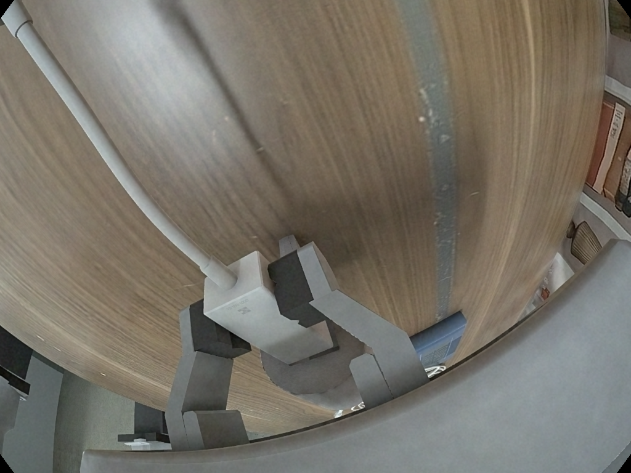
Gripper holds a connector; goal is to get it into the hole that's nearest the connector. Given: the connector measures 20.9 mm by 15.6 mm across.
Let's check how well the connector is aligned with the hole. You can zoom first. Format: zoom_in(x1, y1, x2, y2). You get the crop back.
zoom_in(180, 190, 390, 400)
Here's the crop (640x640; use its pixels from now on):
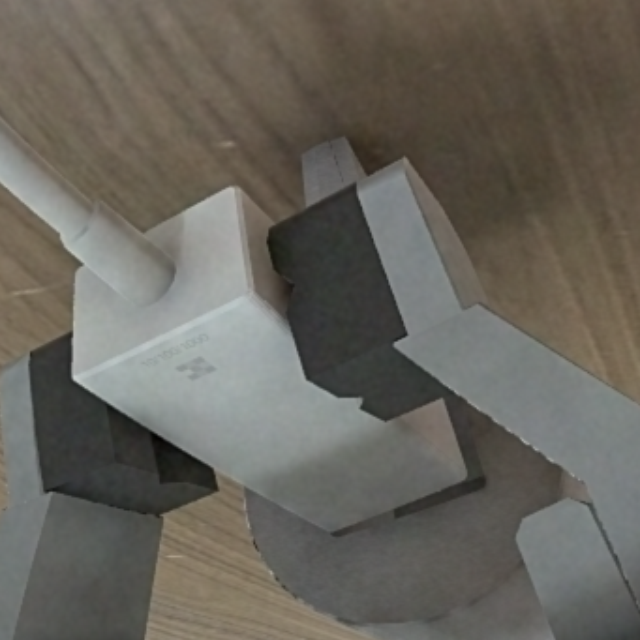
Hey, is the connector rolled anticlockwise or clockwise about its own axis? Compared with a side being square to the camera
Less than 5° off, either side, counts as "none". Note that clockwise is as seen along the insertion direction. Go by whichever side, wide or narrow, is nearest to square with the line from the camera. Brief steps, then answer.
Across its leading end, its midline runs from (318, 485) to (454, 428)
Square to the camera, that would run from (339, 519) to (429, 397)
So it's rolled about 35° clockwise
Final answer: clockwise
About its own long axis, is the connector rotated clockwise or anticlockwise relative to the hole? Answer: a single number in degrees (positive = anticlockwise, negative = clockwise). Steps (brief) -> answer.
Across its leading end, its midline runs from (318, 485) to (454, 428)
Matched to the hole, that would run from (318, 484) to (454, 429)
So it's rolled about 1° anticlockwise
Final answer: 1
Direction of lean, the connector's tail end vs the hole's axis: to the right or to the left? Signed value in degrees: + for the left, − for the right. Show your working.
Leading end at (384, 458)
50 mm back along its center line: (144, 273)
If it were straight, that would be at (191, 243)
The difference has a component of 44.9 px to the left
At about 9.33 px/mm, that's 44.9 / 9.33 = 4.8 mm
Its tail end leans asin(4.8 / 50) = 6° that way, so its leading end points to the right
Final answer: 6
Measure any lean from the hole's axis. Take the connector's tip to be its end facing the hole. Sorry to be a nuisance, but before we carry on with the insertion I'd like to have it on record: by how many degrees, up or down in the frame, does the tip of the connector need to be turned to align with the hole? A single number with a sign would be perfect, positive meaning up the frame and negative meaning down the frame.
-2°
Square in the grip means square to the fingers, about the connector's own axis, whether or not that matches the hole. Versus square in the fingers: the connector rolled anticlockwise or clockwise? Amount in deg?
clockwise, 1°
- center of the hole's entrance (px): (394, 459)
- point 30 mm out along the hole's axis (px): (301, 358)
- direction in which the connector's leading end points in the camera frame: [0.41, 0.62, 0.67]
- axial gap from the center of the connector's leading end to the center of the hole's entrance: 2.4 mm
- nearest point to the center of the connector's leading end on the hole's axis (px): (388, 453)
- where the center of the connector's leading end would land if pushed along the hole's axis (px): (390, 464)
